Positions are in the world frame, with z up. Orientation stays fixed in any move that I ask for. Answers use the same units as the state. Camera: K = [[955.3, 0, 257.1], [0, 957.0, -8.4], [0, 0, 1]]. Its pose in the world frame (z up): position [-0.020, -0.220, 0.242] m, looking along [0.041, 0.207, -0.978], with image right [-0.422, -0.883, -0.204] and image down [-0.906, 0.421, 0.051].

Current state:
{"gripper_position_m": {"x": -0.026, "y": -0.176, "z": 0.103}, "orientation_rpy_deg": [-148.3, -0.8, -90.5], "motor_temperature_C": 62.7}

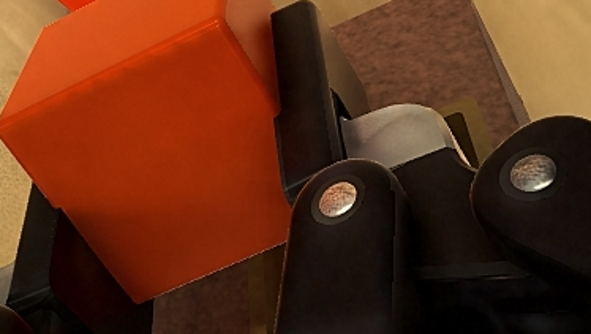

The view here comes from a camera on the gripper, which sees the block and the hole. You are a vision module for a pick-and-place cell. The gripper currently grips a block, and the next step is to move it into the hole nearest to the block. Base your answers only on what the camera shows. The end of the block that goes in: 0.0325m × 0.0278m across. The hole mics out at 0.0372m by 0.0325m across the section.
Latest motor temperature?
62.7 C
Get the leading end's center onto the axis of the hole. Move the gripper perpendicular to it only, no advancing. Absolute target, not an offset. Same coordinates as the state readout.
{"x": -0.024, "y": -0.189, "z": 0.100}
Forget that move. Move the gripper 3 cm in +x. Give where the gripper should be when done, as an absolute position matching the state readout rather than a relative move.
{"x": 0.004, "y": -0.176, "z": 0.103}
